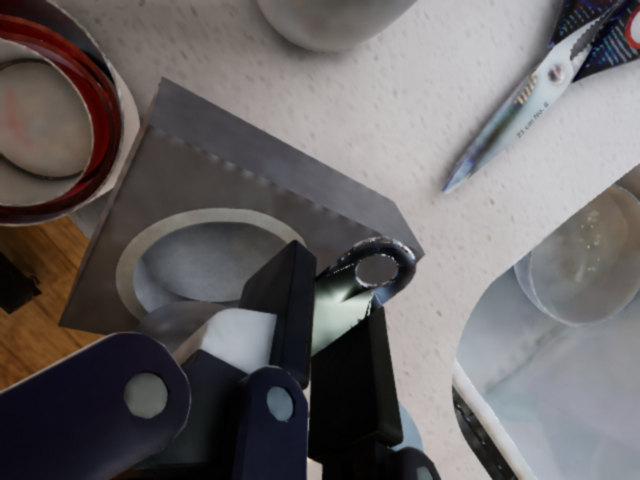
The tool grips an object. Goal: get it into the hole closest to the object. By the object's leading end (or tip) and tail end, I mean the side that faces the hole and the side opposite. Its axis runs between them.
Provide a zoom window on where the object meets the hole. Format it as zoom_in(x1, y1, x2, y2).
zoom_in(20, 130, 350, 460)
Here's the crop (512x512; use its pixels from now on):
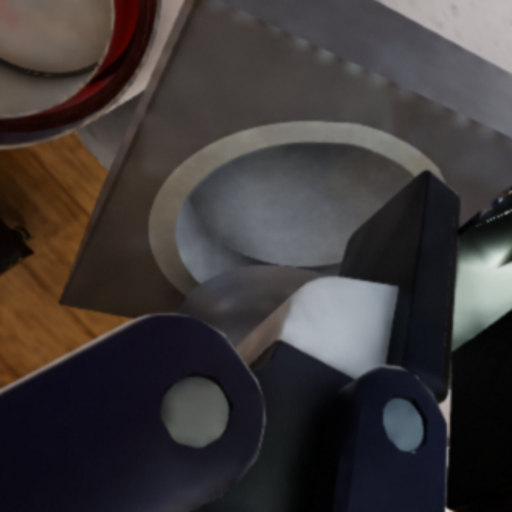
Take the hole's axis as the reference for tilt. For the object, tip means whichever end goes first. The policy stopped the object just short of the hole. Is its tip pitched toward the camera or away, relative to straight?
Its tip is pitched away from the camera.
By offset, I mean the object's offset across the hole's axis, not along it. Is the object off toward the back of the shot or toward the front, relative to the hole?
Toward the back
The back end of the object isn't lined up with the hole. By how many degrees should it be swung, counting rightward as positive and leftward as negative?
+14°
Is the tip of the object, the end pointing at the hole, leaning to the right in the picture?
Yes
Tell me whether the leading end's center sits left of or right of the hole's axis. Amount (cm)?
Left, 0.48 cm
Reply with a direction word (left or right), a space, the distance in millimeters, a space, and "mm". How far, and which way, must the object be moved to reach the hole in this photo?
right 4.8 mm
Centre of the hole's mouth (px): (312, 239)
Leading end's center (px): (291, 339)
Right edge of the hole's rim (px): (435, 235)
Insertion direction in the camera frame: [-0.20, -0.64, 0.74]
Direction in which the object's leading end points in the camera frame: [0.02, -0.59, 0.81]
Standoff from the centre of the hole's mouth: 0.79 cm
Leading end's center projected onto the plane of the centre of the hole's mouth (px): (291, 312)
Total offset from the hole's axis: 2.62 cm
